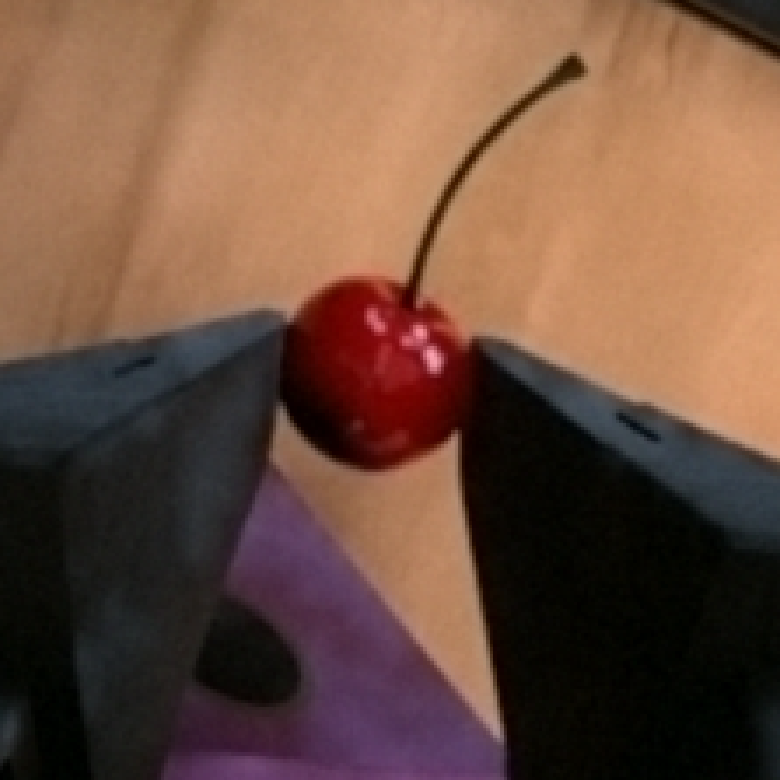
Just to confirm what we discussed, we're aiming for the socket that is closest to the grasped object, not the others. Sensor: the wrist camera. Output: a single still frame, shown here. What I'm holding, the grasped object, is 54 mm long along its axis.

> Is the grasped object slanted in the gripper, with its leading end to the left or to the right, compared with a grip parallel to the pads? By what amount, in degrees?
20 deg left
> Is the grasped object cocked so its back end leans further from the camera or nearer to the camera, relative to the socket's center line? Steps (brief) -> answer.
If it were straight, the grasped object would be seen about 75° from end-on
It's seen about 66° from end-on
Its back end leans 75 - 66 = 9° nearer to the camera, so its leading end points further from the camera
Answer: nearer
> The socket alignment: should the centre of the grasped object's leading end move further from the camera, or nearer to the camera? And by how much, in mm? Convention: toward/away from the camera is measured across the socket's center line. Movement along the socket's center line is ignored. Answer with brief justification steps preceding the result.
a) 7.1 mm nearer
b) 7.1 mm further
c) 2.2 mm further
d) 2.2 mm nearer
Leading end at x=334, y=444, socket at x=222, y=640
Gap along the axis ≈ 31.7 mm
Pushed straight in, it lands at x=218, y=646
Its miss has a component of 7.6 px nearer to the camera
Scale that way ≈ 3.46 px/mm
Offset = 7.6 / 3.46 = 2.2 mm
Answer: c
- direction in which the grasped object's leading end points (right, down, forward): [-0.47, 0.81, 0.35]
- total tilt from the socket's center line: 9 deg
